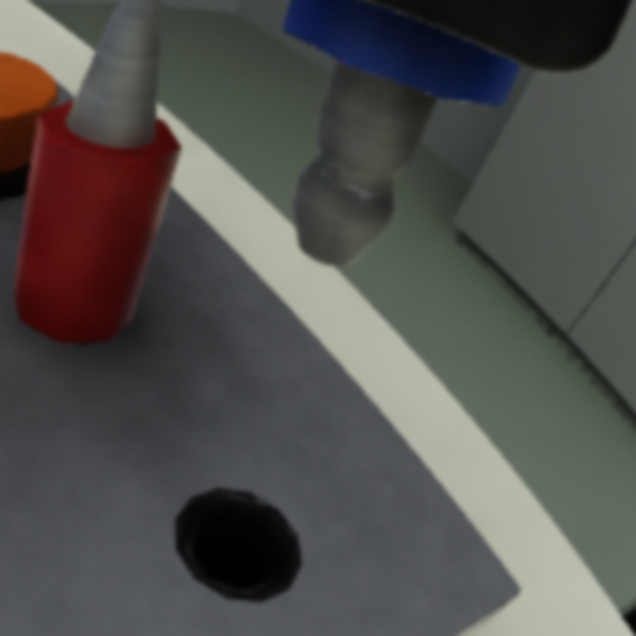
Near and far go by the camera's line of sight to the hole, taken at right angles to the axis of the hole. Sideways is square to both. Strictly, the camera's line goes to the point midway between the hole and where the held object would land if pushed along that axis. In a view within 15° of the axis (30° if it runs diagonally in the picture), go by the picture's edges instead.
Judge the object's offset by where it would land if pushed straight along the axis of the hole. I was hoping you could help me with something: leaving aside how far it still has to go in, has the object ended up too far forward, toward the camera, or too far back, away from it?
back
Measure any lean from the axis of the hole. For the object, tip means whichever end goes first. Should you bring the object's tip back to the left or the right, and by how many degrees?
The left, 5°
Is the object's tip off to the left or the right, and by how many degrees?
The right, 5°
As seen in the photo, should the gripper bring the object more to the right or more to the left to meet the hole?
It should bring it more to the right.
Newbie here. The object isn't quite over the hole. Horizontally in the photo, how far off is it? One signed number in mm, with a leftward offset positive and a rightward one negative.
+5 mm
